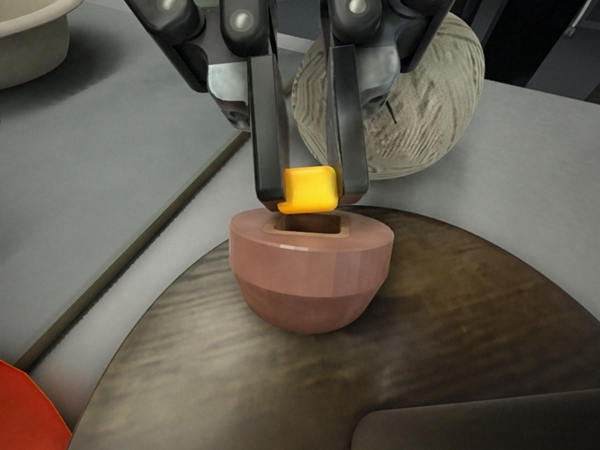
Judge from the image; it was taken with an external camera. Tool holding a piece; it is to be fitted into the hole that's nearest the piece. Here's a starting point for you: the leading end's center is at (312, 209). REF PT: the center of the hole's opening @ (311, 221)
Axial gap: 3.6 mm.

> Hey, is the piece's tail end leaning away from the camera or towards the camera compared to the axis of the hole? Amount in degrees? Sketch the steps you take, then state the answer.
If it were straight, the piece would be seen about 79° from end-on
It's seen about 83° from end-on
Its tail end leans 83 - 79 = 4° away from the camera, so its leading end points towards the camera
Final answer: Away, 4°
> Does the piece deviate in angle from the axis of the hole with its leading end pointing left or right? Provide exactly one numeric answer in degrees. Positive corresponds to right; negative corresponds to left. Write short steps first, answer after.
Leading end at (312, 209)
10 mm back along its center line: (309, 175)
If it were straight, that would be at (314, 175)
The difference has a component of 5.4 px left
At about 3.46 px/mm, that's 5.4 / 3.46 = 1.6 mm
Its tail end leans asin(1.6 / 10) = 9° that way, so its leading end points right
Final answer: 9
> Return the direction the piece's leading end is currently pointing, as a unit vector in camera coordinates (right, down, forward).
[0.09, 0.98, 0.17]
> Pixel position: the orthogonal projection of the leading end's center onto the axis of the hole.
(311, 209)
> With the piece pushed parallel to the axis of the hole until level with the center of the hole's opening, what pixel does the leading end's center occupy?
(311, 221)
